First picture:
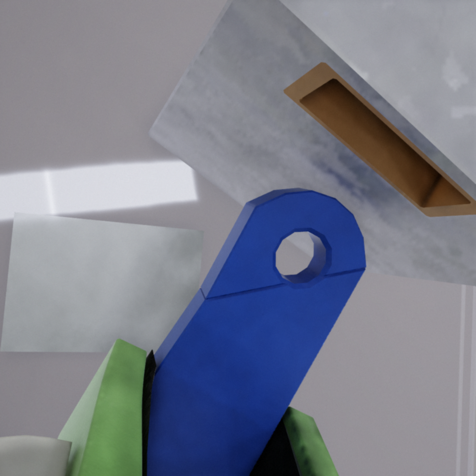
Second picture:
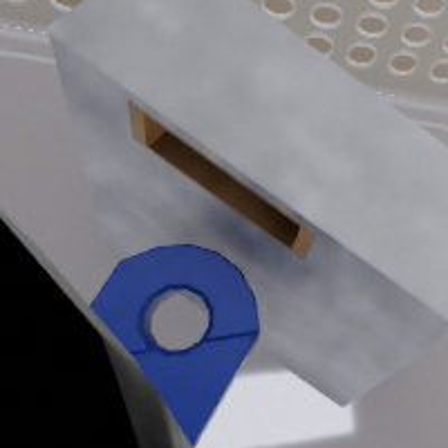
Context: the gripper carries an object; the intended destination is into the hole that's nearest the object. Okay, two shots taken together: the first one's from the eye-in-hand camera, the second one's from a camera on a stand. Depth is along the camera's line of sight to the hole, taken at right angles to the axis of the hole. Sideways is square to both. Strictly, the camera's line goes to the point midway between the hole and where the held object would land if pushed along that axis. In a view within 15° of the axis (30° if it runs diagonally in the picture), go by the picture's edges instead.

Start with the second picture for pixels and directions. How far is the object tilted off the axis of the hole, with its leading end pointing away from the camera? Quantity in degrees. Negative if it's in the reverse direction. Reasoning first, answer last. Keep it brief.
If it were straight, the object would be seen about 74° from end-on
It's seen about 85° from end-on
Its tail end leans 85 - 74 = 11° further from the camera, so its leading end points nearer to the camera
Final answer: -11
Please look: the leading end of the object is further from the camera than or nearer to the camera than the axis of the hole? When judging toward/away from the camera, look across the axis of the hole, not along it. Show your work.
The second picture: leading end at (222, 257), hole at (221, 184)
The first picture: leading end at (329, 197), hole at (383, 151)
Let g be the gap along the axis, d the offset away from the second picture's camera, and s the offset to the right in the second picture
s ≈ 7.7 mm
In the second picture it looks 8.7 mm out along the axis: 0.94 g + 0.34 d - 0.01 s = 8.7
In the first picture it looks -4.1 mm across the axis (right is positive): -0.62 d + 0.79 s = -4.1
Solving: g = 3.4 mm, d = 16.4 mm
Final answer: Further
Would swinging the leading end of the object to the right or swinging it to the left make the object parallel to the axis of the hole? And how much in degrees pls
8 degrees right
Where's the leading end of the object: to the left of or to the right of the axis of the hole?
Right
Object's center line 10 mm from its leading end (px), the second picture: (186, 310)
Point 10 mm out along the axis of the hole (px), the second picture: (172, 234)
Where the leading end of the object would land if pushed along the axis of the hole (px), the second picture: (236, 242)
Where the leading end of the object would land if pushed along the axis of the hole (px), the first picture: (338, 182)
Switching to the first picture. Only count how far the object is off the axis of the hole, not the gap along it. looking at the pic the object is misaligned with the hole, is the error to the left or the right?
to the left
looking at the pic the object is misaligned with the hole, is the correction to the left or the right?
to the right
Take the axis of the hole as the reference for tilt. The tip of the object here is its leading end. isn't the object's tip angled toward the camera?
yes
